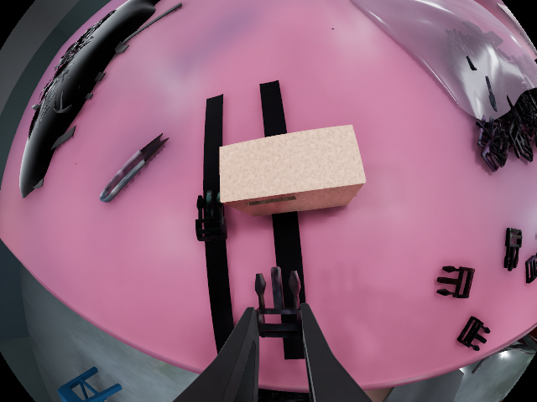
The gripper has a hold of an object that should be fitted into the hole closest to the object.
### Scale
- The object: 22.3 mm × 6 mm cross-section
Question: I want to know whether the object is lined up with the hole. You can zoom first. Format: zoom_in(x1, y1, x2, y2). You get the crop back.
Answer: zoom_in(150, 160, 380, 390)
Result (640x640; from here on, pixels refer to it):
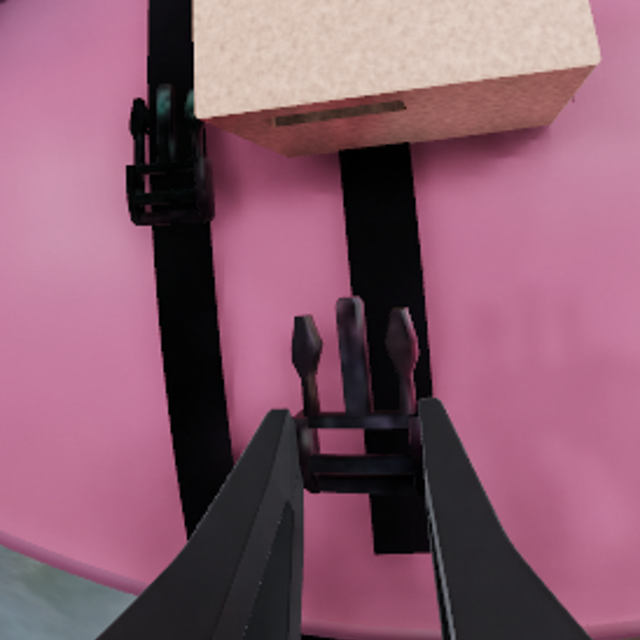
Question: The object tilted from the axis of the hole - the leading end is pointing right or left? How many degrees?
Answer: 0 deg
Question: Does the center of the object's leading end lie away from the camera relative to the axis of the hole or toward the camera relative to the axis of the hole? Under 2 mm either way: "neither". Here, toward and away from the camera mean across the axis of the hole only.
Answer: neither
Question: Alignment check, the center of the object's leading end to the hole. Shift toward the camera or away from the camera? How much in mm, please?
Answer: toward, 0.2 mm
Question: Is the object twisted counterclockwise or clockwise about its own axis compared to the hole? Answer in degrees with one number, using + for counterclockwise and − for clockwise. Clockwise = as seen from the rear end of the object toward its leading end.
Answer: 5
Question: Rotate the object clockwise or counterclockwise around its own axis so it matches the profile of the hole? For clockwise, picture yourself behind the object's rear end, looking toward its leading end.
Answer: clockwise
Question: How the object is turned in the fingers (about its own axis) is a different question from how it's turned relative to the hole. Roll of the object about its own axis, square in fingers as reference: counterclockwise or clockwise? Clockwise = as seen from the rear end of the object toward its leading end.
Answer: counterclockwise
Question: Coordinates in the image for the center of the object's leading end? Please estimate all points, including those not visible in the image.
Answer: [348, 297]
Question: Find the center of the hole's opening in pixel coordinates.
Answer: [333, 114]
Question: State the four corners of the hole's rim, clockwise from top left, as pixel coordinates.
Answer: [258, 119], [402, 99], [406, 109], [273, 127]
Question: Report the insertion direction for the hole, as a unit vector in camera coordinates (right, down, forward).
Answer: [-0.08, -0.97, 0.22]
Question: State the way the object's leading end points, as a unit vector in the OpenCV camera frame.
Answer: [-0.09, -0.97, 0.23]
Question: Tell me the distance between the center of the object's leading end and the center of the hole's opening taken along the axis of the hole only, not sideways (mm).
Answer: 31.0 mm
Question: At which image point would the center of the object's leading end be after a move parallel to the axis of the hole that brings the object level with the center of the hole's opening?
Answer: [332, 114]
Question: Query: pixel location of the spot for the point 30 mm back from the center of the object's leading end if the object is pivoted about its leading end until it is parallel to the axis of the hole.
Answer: [363, 464]
